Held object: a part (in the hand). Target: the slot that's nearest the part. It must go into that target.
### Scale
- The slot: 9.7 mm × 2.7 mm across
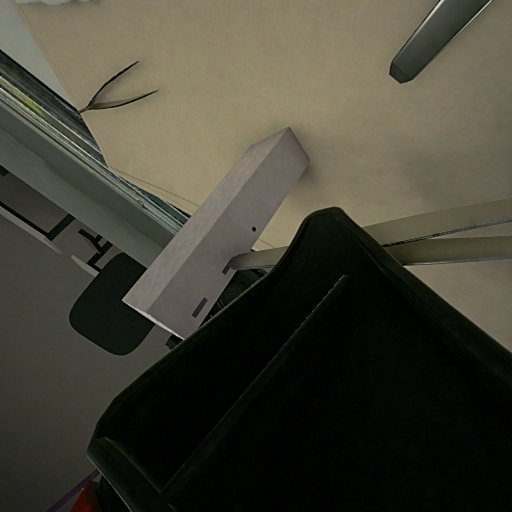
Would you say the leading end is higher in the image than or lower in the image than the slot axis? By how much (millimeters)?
1.4 mm higher
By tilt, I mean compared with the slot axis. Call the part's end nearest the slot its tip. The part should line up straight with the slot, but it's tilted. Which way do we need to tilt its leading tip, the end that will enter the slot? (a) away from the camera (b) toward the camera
a
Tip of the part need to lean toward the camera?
No
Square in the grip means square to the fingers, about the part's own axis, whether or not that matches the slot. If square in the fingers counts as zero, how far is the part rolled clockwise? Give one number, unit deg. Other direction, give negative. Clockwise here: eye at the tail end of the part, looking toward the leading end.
0
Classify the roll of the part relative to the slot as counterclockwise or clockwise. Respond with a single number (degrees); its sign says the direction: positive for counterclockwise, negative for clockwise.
-1
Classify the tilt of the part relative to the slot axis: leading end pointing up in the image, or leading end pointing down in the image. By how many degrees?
6 degrees down
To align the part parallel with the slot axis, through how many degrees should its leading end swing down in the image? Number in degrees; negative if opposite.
-6
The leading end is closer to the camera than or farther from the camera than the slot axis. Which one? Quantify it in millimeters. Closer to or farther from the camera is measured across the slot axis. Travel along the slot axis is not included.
3.0 mm closer
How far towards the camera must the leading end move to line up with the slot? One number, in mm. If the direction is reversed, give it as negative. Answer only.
-3.0
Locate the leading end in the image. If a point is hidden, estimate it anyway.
(230, 262)
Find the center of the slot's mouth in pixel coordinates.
(228, 265)
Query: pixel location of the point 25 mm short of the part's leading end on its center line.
(272, 257)
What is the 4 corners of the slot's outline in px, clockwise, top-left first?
(232, 255), (236, 259), (225, 275), (221, 271)
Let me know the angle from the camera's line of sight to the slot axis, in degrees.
33
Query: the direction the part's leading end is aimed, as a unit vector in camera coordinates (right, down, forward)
[-0.72, 0.09, 0.69]
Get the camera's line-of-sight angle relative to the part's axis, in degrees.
41
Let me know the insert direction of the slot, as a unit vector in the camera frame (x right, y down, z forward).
[-0.62, -0.01, 0.78]
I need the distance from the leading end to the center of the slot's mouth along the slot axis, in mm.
5.7
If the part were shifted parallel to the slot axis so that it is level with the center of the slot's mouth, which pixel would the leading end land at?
(223, 262)
